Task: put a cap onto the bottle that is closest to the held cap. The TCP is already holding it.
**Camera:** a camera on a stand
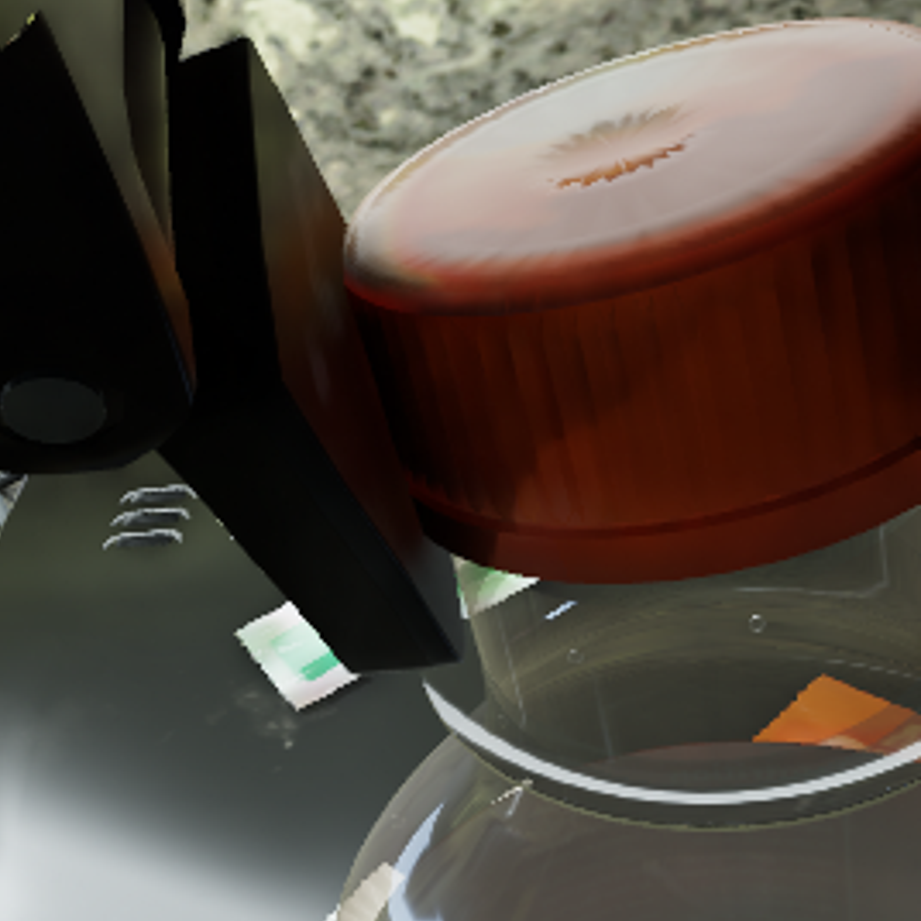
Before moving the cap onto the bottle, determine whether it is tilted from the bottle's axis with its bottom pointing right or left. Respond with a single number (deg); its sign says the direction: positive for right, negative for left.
2
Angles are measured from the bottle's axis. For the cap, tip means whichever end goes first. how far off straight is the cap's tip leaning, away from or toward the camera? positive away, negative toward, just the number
-9°
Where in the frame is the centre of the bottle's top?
(691, 600)
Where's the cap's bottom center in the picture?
(674, 421)
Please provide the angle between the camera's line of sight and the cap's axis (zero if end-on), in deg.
58
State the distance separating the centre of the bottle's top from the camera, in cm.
10.2 cm
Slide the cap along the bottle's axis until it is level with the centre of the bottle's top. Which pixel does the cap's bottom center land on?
(701, 598)
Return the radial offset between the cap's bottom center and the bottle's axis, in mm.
0.5
